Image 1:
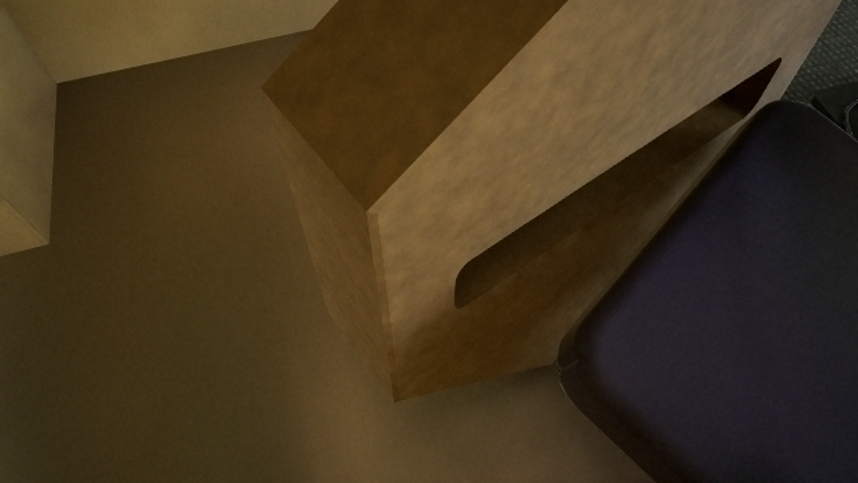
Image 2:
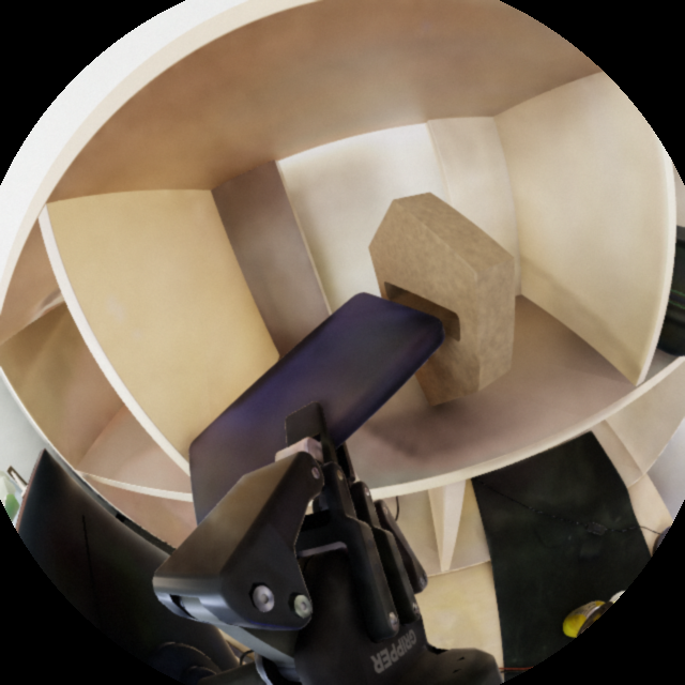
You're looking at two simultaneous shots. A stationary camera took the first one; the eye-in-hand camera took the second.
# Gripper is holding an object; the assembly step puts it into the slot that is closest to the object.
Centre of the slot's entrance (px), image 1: [630, 175]
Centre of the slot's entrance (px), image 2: [415, 304]
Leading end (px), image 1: [672, 208]
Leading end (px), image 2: [399, 307]
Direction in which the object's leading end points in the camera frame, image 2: [0.73, -0.66, 0.17]
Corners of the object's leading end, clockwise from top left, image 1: [739, 123], [776, 90], [573, 334], [544, 354]
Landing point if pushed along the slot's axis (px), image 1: [628, 171]

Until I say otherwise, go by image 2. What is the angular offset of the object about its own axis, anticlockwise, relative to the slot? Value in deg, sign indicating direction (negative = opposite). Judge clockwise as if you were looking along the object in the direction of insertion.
-4
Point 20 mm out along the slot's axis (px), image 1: [710, 241]

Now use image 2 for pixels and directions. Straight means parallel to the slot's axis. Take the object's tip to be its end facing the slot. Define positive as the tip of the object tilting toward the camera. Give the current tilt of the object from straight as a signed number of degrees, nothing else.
-3

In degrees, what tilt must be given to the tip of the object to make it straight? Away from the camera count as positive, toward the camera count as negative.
-3°

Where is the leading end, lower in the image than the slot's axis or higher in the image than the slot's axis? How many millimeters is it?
Higher, 3 mm

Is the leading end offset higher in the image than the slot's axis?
Yes
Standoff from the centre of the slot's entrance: 11 mm
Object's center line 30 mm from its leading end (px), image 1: [802, 319]
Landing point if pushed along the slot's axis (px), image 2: [413, 301]

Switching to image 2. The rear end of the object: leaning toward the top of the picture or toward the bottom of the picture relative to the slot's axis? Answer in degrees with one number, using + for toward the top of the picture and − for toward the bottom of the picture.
-18

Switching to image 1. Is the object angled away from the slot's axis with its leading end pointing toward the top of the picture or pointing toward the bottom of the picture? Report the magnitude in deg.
Up, 1 deg
